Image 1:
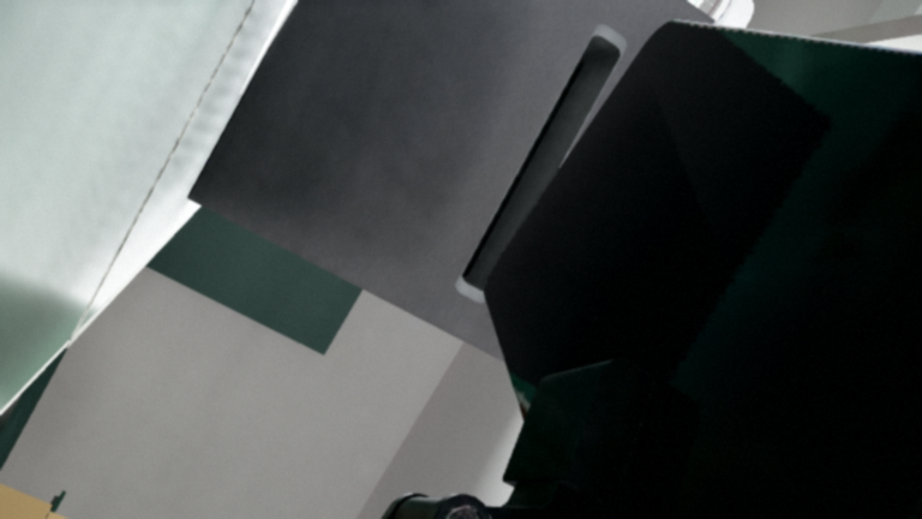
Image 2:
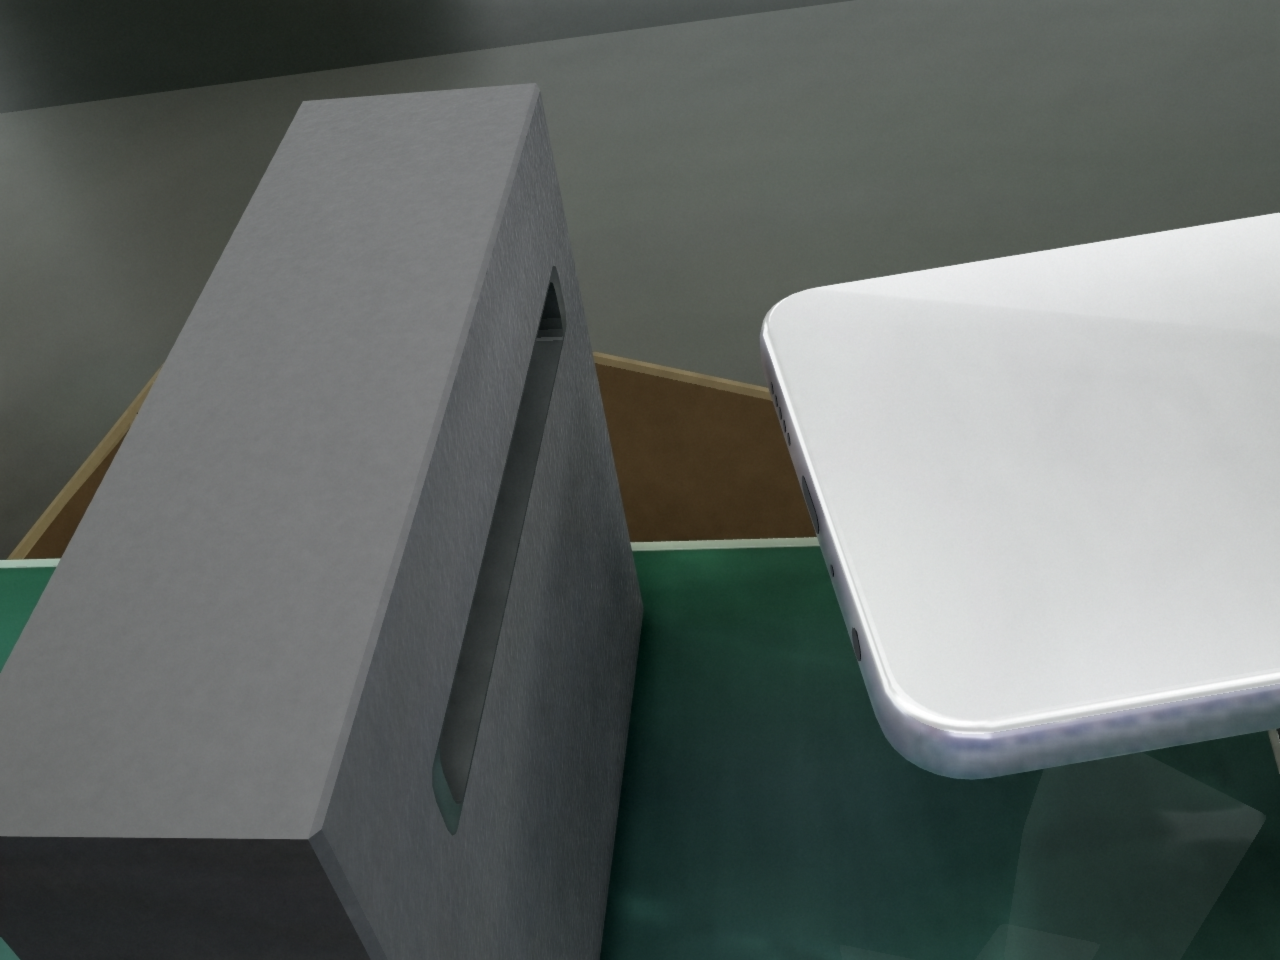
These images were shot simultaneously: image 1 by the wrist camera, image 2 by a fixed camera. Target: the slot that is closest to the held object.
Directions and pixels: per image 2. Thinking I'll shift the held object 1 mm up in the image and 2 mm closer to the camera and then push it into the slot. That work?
Not yet. Tilt the held object's tail end 8° down in the image and 11° closer to the camera, pivoting on its leading end. Then make that move, and push it straight in.
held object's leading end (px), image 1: (580, 165)
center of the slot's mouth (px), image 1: (541, 164)
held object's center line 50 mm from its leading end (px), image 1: (639, 220)
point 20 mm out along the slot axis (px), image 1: (566, 166)
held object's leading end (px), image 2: (809, 506)
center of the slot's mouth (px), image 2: (512, 505)
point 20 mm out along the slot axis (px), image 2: (680, 500)
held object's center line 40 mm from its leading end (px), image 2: (1150, 450)
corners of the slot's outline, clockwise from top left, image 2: (551, 274), (564, 332), (459, 814), (436, 756)
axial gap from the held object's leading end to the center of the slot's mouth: 35 mm
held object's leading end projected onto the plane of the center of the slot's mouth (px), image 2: (516, 515)
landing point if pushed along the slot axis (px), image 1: (534, 162)
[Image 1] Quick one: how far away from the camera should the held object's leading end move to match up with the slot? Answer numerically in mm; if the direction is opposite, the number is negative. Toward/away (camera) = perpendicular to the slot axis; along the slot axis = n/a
2
